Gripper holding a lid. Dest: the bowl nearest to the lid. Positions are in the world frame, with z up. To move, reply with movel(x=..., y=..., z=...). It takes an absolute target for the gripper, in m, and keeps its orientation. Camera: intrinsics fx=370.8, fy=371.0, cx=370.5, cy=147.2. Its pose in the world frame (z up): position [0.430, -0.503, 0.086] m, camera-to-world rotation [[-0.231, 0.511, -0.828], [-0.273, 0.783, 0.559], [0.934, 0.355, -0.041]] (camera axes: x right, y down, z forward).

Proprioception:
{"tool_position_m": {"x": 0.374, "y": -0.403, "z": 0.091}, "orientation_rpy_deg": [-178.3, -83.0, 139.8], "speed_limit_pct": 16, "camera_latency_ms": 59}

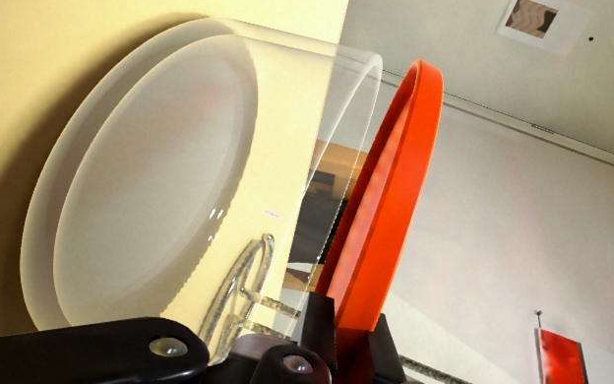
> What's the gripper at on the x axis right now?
0.374 m
